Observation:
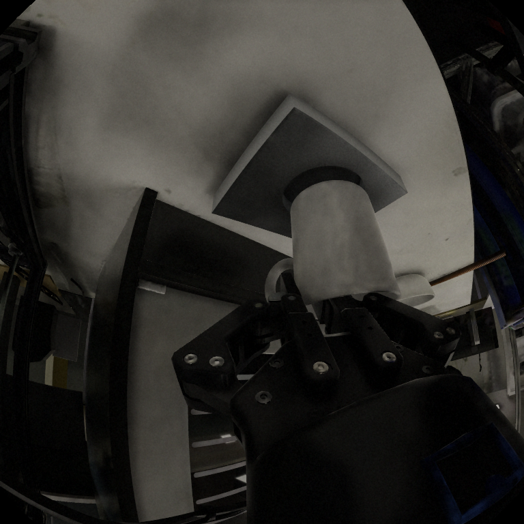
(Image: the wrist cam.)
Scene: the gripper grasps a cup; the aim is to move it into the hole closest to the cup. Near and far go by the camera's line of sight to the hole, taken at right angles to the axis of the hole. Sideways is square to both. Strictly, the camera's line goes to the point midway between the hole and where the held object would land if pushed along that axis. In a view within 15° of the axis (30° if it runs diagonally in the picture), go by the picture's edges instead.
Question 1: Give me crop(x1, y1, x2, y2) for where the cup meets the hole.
crop(210, 140, 430, 360)
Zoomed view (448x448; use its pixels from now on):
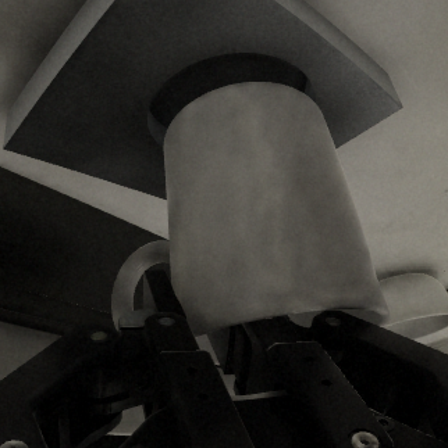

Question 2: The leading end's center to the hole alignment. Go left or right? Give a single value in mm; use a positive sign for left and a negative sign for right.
+3

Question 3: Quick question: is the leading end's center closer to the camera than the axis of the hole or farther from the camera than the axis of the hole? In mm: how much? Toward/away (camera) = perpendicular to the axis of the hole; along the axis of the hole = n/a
Farther, 2 mm

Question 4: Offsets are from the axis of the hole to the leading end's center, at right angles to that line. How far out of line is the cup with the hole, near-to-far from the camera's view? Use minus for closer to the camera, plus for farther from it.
+2 mm
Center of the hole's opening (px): (232, 115)
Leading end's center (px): (243, 131)
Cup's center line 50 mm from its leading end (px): (267, 249)
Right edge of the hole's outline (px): (315, 100)
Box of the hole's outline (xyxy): [147, 52, 315, 164]
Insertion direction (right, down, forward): [-0.02, -0.91, 0.42]
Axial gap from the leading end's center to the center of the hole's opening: 7 mm
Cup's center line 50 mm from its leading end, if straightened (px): (265, 248)
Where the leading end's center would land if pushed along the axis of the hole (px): (240, 118)
